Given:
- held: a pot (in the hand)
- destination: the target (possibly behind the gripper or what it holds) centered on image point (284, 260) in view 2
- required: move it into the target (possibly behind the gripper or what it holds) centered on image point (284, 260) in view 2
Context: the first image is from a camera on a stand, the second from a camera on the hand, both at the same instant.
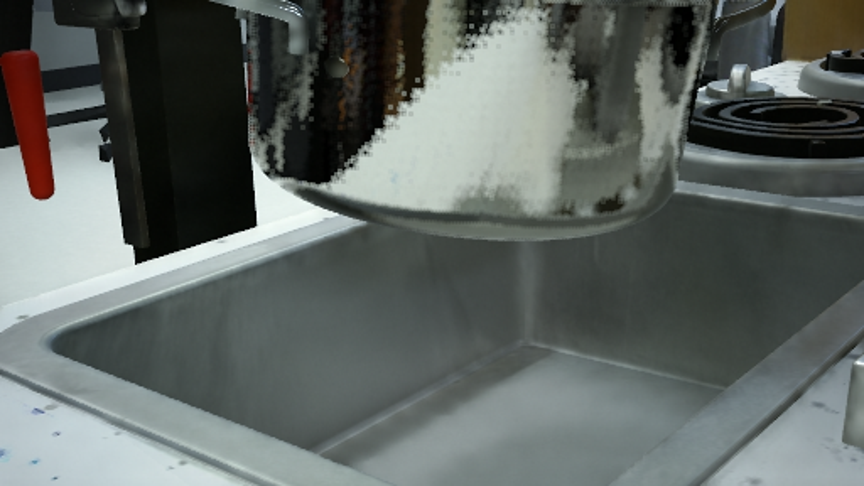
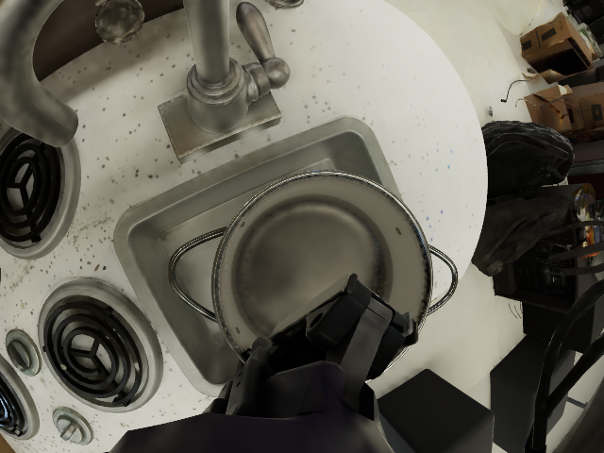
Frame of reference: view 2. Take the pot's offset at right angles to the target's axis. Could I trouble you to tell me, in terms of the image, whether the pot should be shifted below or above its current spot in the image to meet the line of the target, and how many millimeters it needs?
Above, 8.8 mm
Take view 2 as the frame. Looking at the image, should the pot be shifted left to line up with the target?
Yes
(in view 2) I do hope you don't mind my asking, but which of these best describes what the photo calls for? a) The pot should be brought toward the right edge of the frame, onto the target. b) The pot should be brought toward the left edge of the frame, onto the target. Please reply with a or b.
b
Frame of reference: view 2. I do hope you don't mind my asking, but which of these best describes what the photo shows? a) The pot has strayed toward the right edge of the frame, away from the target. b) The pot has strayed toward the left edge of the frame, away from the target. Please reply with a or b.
a
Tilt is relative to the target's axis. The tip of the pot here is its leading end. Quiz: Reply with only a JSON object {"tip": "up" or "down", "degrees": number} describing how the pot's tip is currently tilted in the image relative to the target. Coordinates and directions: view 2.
{"tip": "down", "degrees": 5}
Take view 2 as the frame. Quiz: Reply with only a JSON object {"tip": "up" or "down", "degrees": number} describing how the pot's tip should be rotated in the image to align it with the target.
{"tip": "up", "degrees": 5}
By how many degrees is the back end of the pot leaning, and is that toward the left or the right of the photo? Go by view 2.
5°, toward the left.
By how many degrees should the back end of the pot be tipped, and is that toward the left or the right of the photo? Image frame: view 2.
5°, toward the right.
